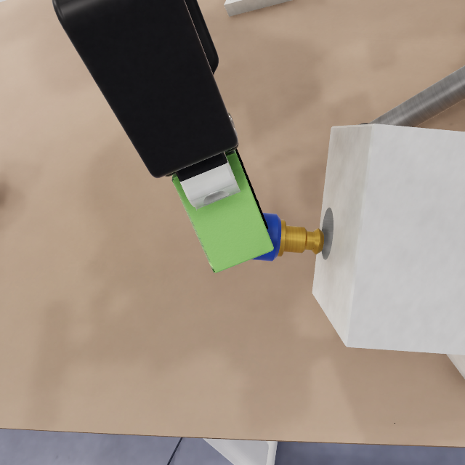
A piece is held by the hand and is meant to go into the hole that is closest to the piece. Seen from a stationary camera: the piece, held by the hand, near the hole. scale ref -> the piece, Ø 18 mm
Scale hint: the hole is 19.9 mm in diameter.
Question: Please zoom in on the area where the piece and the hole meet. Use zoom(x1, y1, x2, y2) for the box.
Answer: zoom(220, 170, 360, 310)
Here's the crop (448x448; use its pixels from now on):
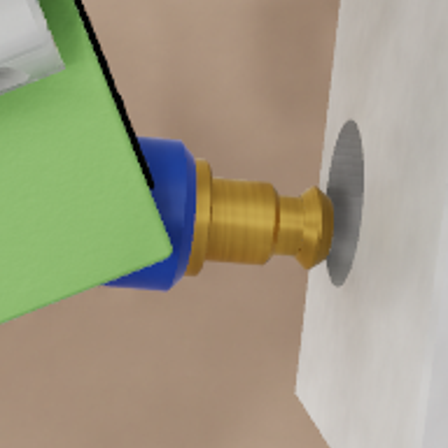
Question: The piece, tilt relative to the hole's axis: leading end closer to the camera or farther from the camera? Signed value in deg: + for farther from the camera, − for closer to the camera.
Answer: +1
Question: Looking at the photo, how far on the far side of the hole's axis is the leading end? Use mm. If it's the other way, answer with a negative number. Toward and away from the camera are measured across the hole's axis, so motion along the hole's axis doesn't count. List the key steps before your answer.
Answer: Leading end at [326, 229], hole at [343, 203]
Gap along the axis ≈ 1.5 mm
Pushed straight in, it lands at [339, 230]
Its miss has a component of 2.0 px farther from the camera
Scale that way ≈ 1.87 px/mm
Offset = 2.0 / 1.87 = 1.1 mm
So: +1.1
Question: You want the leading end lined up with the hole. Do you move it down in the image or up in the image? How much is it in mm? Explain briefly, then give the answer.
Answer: Leading end at [326, 229], hole at [343, 203]
Gap along the axis ≈ 1.5 mm
Pushed straight in, it lands at [339, 230]
Its miss has a component of 27.3 px down in the image
Scale that way ≈ 8.44 px/mm
Offset = 27.3 / 8.44 = 3.2 mm
So: up, 3.2 mm
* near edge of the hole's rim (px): [363, 204]
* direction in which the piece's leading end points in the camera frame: [0.99, 0.09, 0.08]
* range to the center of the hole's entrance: 21.3 cm
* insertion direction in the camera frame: [1.00, 0.08, 0.05]
